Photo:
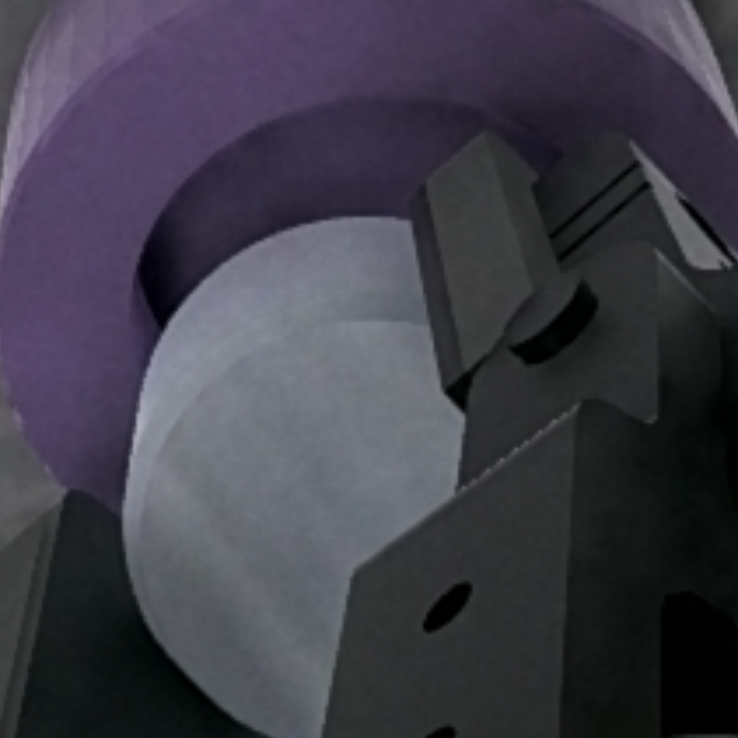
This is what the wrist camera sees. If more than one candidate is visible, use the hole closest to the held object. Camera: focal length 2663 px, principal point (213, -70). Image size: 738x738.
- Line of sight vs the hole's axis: 34°
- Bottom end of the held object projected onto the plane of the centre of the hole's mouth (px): (362, 390)
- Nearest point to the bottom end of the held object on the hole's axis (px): (388, 360)
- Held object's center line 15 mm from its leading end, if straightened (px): (380, 579)
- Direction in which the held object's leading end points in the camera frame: [0.04, -0.20, 0.98]
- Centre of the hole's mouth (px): (383, 316)
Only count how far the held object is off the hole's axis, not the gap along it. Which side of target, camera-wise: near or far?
Far.
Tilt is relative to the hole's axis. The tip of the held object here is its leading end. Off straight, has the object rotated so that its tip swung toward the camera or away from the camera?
Away from the camera
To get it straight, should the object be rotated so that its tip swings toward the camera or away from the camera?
Toward the camera
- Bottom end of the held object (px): (366, 435)
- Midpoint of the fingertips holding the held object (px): (349, 483)
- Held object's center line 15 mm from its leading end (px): (371, 529)
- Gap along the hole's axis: 5.2 mm
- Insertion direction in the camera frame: [0.00, -0.44, 0.90]
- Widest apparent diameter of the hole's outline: 507 px
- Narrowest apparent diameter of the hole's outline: 421 px
